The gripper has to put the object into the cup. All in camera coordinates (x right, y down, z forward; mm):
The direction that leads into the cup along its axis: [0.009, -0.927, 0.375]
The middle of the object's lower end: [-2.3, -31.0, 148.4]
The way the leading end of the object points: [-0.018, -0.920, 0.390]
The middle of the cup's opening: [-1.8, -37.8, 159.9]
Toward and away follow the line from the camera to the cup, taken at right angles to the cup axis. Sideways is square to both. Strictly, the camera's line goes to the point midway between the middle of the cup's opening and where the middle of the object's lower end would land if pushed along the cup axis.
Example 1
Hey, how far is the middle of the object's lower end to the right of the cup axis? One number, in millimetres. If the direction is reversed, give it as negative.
-0.6
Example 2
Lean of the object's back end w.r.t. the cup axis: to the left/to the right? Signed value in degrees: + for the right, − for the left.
2
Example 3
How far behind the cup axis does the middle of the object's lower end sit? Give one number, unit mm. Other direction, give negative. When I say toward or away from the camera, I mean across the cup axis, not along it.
-8.2
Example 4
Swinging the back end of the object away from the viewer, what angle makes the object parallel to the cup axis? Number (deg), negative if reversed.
1
